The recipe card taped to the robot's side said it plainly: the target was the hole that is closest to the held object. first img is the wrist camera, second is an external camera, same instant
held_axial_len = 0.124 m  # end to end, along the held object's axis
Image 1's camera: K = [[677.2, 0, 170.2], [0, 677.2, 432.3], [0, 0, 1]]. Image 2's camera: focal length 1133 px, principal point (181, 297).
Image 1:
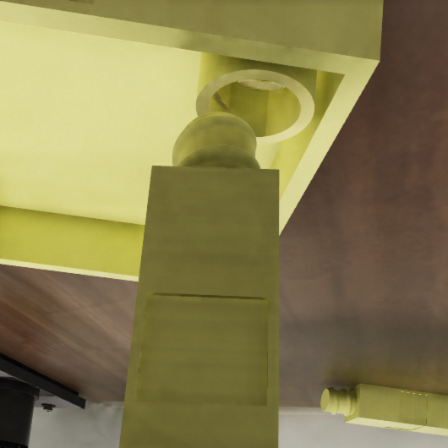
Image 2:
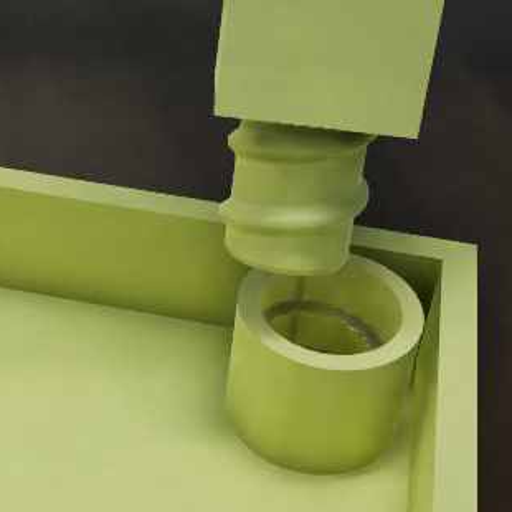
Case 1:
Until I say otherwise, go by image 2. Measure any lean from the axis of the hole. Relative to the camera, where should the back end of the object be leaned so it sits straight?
Toward the camera
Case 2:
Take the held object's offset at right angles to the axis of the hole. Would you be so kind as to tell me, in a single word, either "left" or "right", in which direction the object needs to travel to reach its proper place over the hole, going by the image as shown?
right
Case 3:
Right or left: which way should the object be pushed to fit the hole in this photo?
It should be pushed to the right.
